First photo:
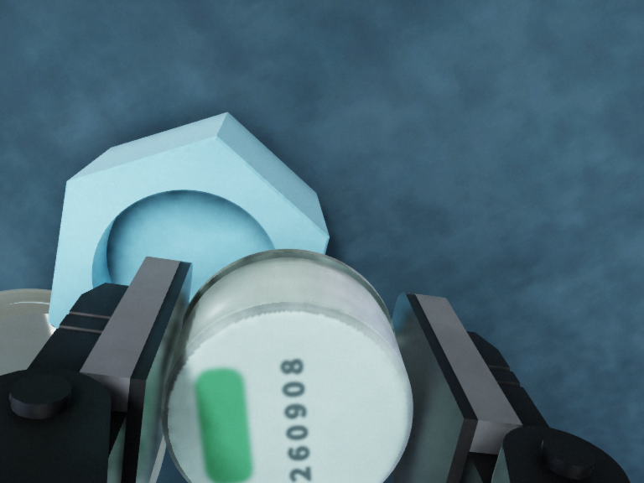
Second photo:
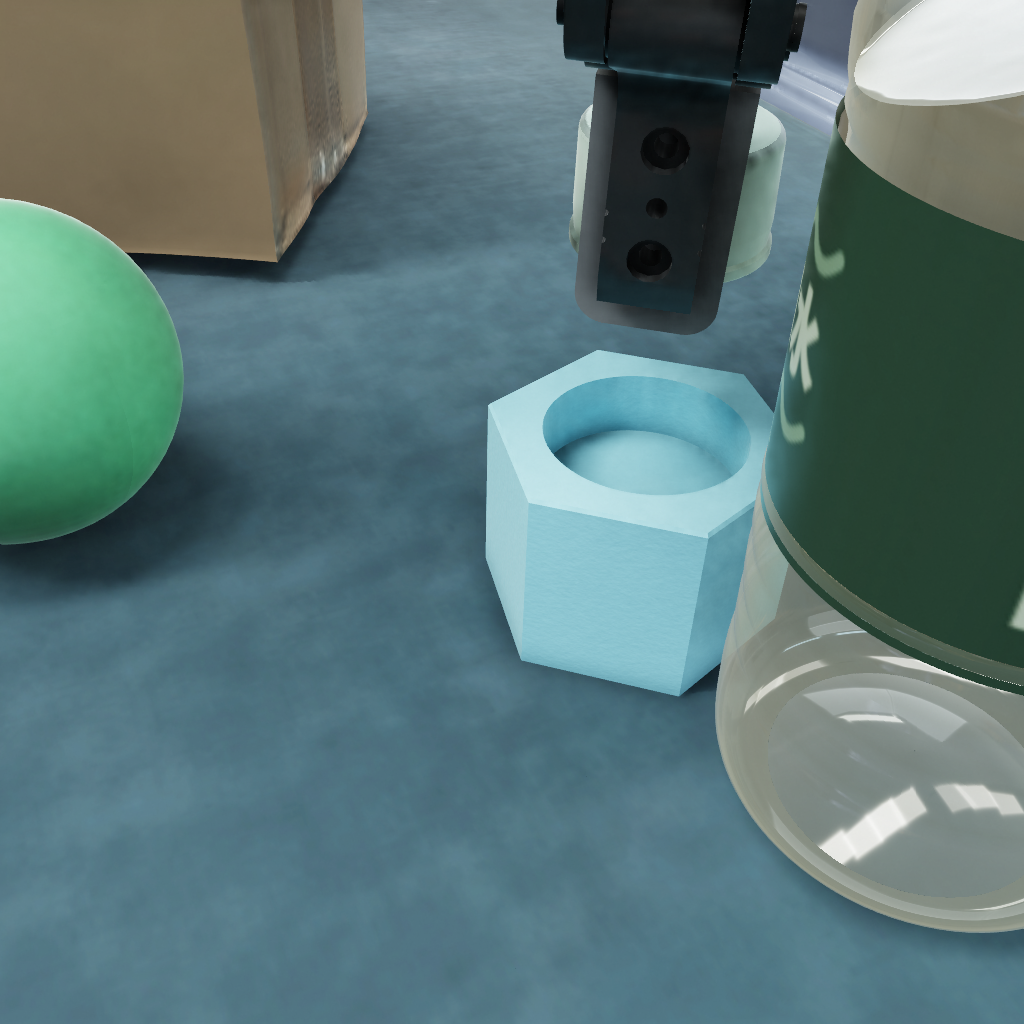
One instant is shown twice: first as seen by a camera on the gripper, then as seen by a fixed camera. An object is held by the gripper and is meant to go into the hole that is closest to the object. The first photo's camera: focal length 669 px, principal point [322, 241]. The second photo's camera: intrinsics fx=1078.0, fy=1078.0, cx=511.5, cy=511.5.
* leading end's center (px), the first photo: [287, 351]
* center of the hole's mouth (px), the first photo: [187, 280]
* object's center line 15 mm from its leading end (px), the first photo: [288, 401]
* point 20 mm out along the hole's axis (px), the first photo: [173, 325]
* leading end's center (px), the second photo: [668, 239]
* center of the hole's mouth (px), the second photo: [646, 431]
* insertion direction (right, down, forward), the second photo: [-0.03, 0.78, 0.63]
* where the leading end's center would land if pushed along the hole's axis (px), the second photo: [651, 375]
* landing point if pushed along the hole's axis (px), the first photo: [283, 287]
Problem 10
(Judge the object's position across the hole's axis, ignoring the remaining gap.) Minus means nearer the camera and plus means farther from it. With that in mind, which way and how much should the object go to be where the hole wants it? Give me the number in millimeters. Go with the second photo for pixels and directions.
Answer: -18 mm
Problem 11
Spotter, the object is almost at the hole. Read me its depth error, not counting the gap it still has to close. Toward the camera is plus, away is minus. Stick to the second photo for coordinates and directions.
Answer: -18 mm
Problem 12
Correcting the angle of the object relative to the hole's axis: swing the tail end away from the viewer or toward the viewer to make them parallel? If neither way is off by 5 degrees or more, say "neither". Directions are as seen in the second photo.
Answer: neither
